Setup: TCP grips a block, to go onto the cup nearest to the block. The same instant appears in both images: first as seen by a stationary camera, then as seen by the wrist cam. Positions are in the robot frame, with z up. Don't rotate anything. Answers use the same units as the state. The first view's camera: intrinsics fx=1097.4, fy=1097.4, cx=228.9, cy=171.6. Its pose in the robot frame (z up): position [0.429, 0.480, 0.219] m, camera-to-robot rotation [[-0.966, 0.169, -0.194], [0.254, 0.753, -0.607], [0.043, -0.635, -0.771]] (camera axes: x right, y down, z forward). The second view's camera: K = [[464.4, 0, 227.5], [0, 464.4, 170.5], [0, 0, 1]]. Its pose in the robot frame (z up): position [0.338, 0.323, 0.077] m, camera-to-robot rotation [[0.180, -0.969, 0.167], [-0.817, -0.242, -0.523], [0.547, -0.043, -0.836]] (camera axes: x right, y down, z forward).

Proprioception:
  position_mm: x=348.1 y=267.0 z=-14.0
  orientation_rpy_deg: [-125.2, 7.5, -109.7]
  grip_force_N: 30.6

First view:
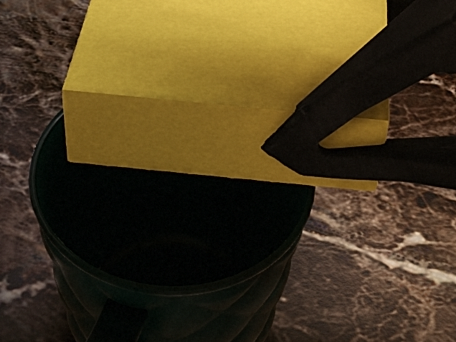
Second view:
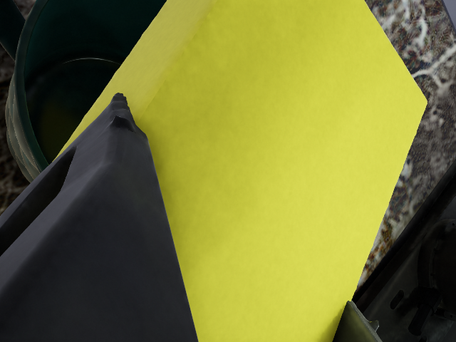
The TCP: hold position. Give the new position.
x=348.1 y=267.0 z=-14.0
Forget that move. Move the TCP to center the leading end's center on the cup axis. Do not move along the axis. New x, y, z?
x=367.5 y=272.2 z=-14.0
